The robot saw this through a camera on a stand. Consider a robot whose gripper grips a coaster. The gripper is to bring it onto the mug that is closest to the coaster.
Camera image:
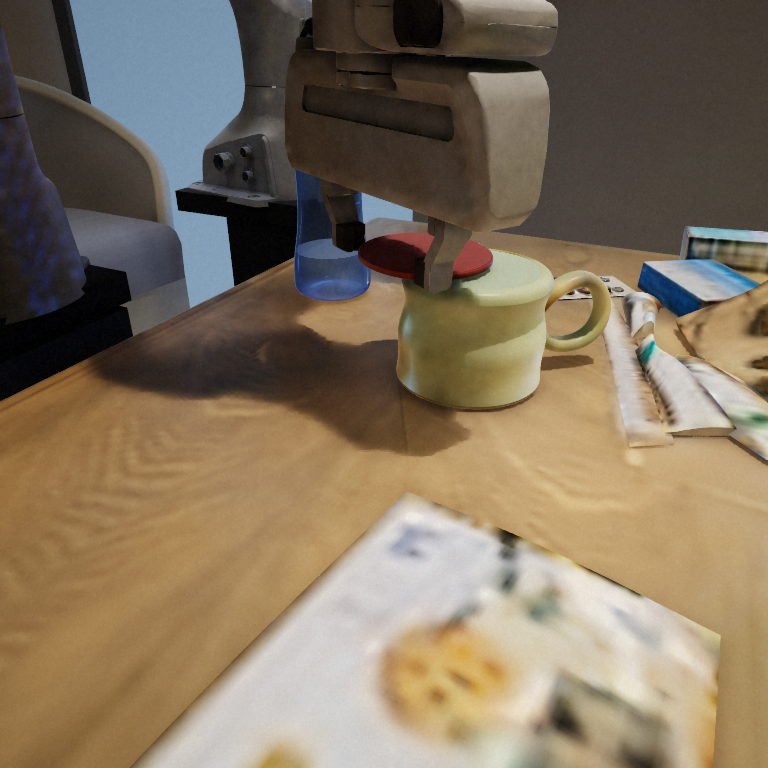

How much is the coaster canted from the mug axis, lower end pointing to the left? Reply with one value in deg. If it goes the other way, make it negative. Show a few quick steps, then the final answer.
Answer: Lower end at (425, 257)
10 mm back along its center line: (426, 242)
If it were straight, that would be at (425, 242)
The difference has a component of 0.3 px to the right
At about 1.52 px/mm, that's 0.3 / 1.52 = 0.2 mm
Its upper end leans asin(0.2 / 10) = 1° that way, so its lower end points to the left
So: 1

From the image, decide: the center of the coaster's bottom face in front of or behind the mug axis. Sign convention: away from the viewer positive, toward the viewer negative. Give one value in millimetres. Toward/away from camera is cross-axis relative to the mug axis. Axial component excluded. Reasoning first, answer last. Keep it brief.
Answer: Lower end at (425, 257), mug at (477, 267)
Gap along the axis ≈ 3.3 mm
Pushed straight on, it lands at (424, 262)
Its miss has a component of 2.8 px away from the viewer
Scale that way ≈ 0.47 px/mm
Offset = 2.8 / 0.47 = 6.0 mm
So: 6.0

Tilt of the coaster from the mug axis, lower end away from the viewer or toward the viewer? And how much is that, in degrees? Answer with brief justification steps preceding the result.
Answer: If it were straight, the coaster would be seen about 73° from end-on
It's seen about 72° from end-on
Its upper end leans 73 - 72 = 1° toward the viewer, so its lower end points away from the viewer
So: 1° away
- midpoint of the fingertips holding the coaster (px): (387, 268)
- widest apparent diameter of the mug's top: 144 px
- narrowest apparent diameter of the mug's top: 45 px
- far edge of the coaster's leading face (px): (428, 238)
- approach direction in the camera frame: [-0.01, 0.87, 0.49]
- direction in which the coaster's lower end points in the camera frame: [-0.02, 0.87, 0.50]
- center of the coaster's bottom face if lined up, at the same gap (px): (477, 262)
